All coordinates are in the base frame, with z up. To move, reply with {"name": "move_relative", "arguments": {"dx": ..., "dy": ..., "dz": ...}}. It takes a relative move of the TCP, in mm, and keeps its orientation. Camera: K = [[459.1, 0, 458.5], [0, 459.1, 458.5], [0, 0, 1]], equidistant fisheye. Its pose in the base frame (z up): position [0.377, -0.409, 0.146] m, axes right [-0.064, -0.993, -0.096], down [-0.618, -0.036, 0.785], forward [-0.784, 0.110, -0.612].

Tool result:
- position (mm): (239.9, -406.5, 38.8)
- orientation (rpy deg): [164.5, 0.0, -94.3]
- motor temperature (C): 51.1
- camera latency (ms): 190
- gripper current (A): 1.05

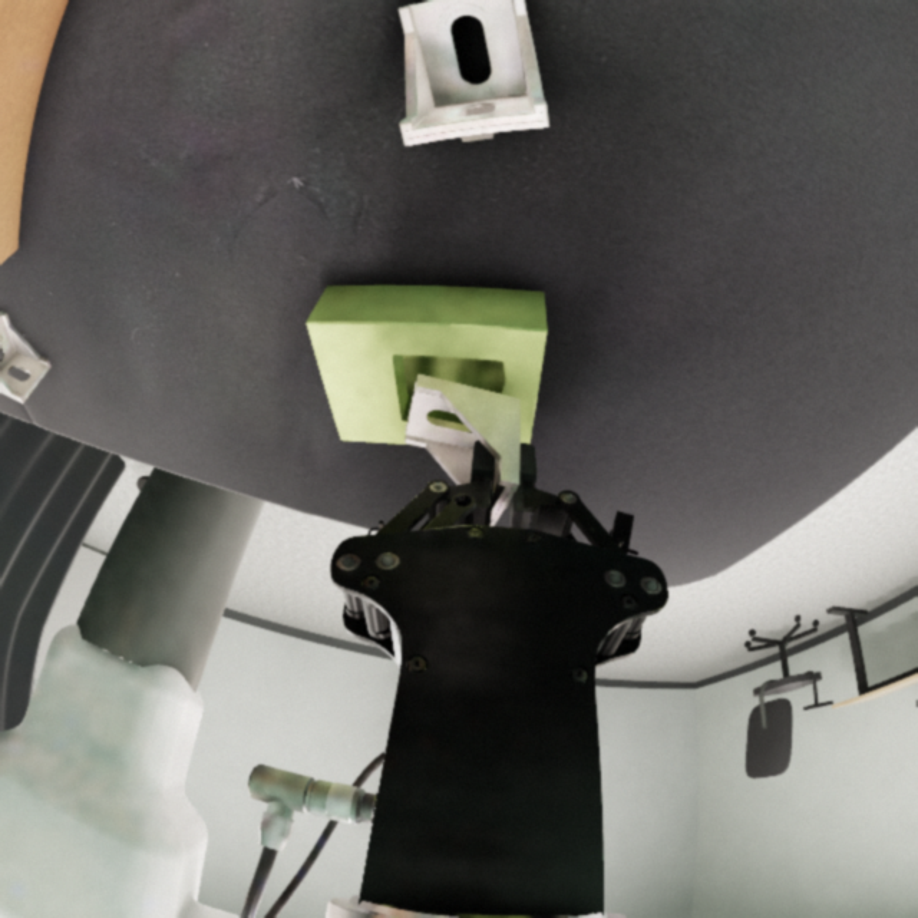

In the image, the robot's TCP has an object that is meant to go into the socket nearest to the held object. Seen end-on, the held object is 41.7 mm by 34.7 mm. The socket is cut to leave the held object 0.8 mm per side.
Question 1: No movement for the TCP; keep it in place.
{"name": "move_relative", "arguments": {"dx": 0.0, "dy": 0.0, "dz": 0.0}}
